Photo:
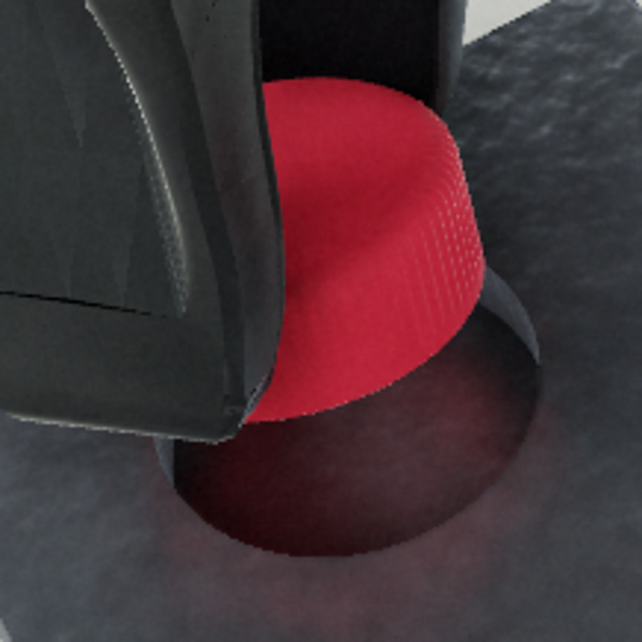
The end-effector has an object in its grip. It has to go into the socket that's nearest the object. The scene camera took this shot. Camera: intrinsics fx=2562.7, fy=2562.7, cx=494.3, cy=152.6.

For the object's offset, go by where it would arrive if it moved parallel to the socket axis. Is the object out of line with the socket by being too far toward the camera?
No
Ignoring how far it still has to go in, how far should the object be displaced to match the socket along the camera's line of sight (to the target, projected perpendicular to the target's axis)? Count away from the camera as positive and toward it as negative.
-4.9 mm
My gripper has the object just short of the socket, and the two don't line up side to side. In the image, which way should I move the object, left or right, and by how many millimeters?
Right, 1.6 mm
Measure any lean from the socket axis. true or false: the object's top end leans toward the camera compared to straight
false
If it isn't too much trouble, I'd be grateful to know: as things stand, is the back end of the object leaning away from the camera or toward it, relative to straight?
Away
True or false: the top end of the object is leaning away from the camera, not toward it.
True
